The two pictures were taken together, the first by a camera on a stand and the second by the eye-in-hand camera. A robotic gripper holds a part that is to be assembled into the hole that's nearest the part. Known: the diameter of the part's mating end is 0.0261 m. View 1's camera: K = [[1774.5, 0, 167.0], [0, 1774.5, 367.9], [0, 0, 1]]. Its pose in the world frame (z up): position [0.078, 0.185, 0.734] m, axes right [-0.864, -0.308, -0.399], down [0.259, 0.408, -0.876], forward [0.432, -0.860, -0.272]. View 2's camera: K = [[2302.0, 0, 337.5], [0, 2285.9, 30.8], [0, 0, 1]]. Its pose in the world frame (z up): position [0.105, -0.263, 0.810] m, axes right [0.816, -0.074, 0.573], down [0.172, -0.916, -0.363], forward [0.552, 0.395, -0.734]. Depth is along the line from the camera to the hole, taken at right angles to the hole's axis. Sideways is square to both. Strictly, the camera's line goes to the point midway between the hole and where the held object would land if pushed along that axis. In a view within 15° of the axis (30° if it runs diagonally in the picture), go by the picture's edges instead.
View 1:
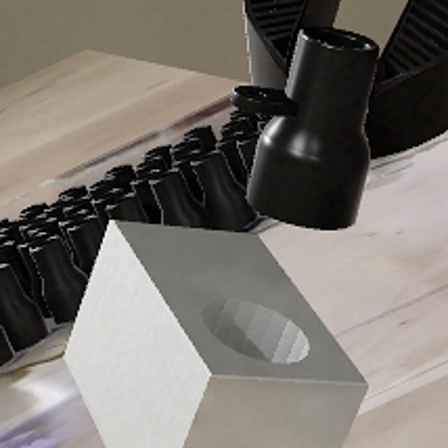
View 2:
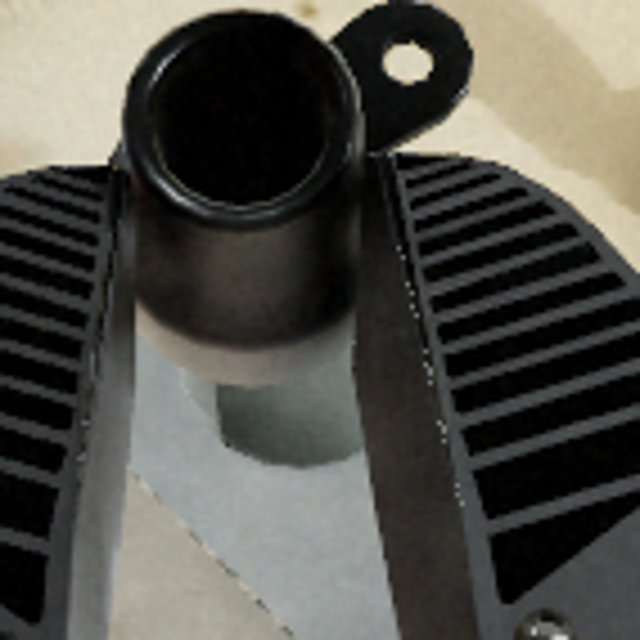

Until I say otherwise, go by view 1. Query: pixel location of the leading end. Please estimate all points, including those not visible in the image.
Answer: [301, 208]
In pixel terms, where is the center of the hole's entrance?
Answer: [255, 330]
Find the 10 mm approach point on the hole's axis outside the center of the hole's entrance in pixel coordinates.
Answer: [269, 296]
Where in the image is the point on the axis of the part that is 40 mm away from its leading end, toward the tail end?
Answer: [339, 42]
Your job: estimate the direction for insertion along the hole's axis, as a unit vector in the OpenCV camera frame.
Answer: [-0.30, 0.81, 0.50]
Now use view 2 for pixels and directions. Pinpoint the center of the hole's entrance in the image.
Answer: [302, 340]
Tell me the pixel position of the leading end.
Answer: [252, 247]
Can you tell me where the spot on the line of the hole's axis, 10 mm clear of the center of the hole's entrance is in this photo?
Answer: [287, 315]
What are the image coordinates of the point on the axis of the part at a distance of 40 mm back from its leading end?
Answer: [241, 120]
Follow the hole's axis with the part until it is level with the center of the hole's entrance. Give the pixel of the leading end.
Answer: [309, 341]
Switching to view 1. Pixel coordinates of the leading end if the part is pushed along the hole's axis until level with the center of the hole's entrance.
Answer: [253, 328]
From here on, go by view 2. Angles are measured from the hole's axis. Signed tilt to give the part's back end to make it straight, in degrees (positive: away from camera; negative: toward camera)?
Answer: +7°
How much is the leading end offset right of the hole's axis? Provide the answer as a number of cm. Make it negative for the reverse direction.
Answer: 0.1
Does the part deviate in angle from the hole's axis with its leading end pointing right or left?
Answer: left
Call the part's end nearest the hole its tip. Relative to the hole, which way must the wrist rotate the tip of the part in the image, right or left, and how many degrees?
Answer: Right, 6 degrees
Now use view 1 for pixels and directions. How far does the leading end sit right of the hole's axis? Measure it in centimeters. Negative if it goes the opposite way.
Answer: -0.1
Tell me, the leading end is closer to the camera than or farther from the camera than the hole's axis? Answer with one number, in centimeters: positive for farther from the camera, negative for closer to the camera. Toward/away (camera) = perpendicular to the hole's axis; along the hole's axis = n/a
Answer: 0.0
